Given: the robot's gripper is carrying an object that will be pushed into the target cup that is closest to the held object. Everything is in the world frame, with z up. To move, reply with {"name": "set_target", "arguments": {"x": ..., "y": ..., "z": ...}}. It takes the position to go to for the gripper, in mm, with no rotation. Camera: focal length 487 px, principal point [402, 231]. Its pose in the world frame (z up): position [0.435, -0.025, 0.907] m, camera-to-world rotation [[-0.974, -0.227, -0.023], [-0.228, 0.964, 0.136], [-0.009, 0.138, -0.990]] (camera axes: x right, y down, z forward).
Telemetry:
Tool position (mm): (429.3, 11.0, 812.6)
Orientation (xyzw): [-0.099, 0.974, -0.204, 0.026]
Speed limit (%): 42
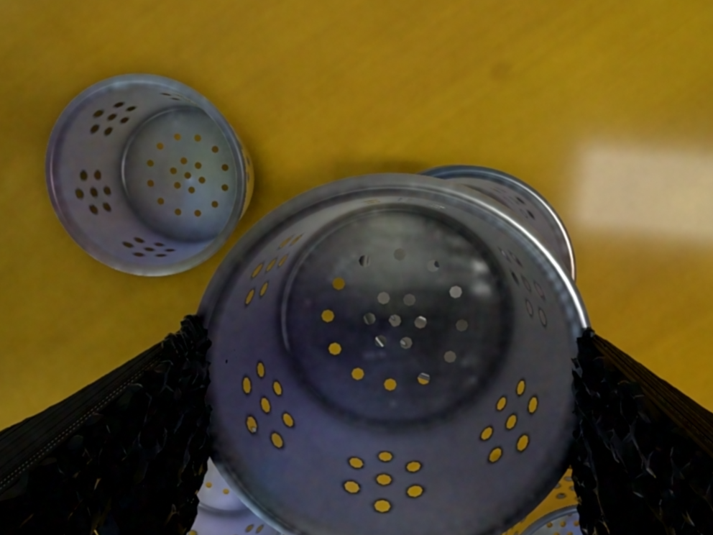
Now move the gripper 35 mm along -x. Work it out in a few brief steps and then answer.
Now at (429.3, 11.0, 812.6)
Move by (-35.0, 0.0, 0.0)
x: 429.3 - 35.0 = 394.3
y: 11.0 + 0.0 = 11.0
z: 812.6 + 0.0 = 812.6
=> {"name": "set_target", "arguments": {"x": 394.3, "y": 11.0, "z": 812.6}}
